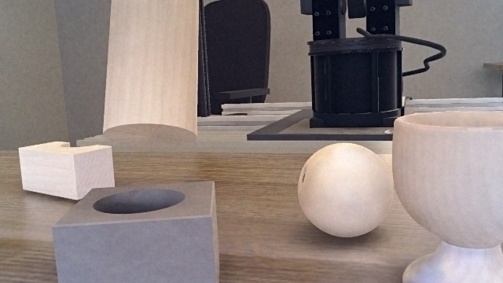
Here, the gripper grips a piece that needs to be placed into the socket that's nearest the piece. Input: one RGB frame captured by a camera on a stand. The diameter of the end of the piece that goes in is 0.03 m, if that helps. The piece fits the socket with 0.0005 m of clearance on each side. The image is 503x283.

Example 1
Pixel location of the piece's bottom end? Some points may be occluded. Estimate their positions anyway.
(150, 136)
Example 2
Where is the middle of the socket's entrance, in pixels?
(139, 200)
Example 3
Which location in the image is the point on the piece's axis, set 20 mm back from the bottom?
(152, 79)
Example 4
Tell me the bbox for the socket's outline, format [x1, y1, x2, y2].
[92, 189, 185, 214]
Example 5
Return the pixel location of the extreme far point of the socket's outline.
(139, 189)
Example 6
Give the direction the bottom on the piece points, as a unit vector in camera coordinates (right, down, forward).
[0.02, 0.97, -0.25]
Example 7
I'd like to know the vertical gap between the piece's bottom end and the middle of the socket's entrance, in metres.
0.0225
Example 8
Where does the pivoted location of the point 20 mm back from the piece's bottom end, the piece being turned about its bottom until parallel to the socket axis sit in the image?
(145, 75)
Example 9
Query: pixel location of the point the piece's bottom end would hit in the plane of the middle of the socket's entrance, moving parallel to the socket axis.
(156, 203)
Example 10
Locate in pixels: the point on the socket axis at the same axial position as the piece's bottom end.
(134, 135)
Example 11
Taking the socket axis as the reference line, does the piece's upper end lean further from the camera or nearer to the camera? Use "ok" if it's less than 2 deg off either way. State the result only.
further
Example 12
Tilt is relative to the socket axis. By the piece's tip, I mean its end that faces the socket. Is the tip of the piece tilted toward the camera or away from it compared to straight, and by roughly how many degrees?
Toward the camera, 22.6°
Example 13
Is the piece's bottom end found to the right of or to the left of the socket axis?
right
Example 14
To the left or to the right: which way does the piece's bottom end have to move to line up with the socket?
left
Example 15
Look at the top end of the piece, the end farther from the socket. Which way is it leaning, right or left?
Right
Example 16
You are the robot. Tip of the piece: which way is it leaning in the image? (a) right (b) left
b
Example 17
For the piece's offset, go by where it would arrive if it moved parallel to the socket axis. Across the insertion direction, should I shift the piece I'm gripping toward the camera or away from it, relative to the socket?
I should shift it away from the camera.
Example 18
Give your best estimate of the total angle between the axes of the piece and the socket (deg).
23.5
